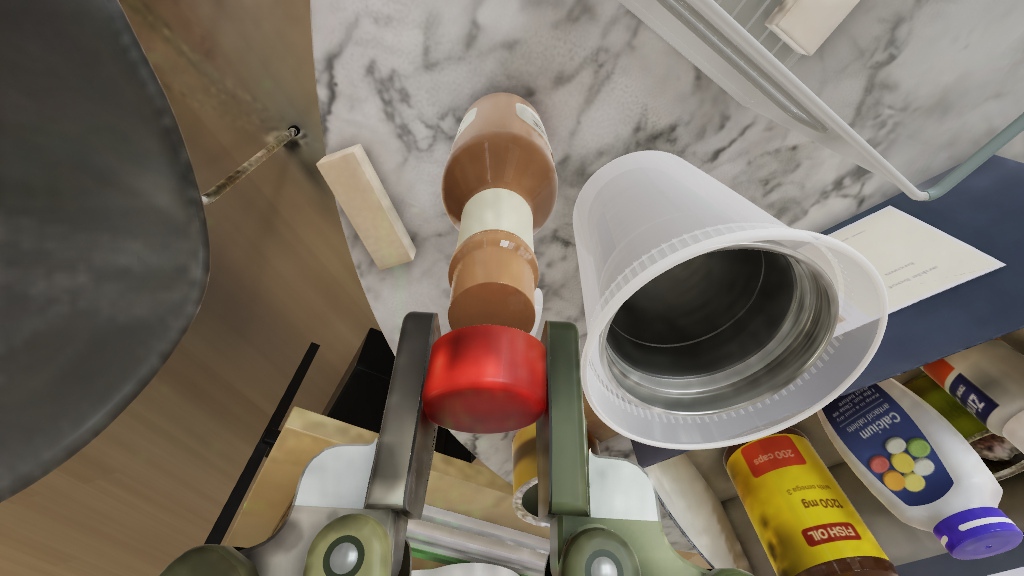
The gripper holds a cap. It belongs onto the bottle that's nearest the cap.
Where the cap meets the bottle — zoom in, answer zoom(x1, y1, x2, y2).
zoom(310, 160, 590, 440)
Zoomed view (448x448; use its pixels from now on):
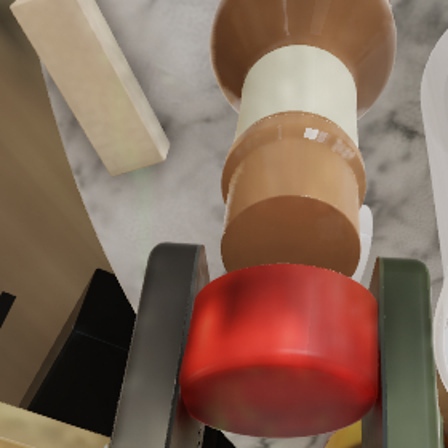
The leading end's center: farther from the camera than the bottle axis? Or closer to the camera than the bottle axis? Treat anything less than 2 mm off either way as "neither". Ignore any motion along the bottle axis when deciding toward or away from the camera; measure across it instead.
closer
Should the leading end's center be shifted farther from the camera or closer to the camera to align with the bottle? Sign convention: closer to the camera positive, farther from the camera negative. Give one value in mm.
-6
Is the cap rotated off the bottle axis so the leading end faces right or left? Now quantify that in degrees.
1° right
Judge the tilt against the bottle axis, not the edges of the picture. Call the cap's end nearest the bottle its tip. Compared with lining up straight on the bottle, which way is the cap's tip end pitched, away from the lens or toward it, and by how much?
Toward the lens, 18°
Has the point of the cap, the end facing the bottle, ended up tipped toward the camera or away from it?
Toward the camera
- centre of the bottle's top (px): (291, 253)
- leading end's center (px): (285, 315)
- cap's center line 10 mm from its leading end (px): (282, 388)
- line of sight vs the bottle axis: 39°
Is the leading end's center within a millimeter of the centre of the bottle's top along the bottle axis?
no
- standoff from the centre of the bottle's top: 20 mm
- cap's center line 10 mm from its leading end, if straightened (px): (284, 374)
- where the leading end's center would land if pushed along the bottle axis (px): (288, 225)
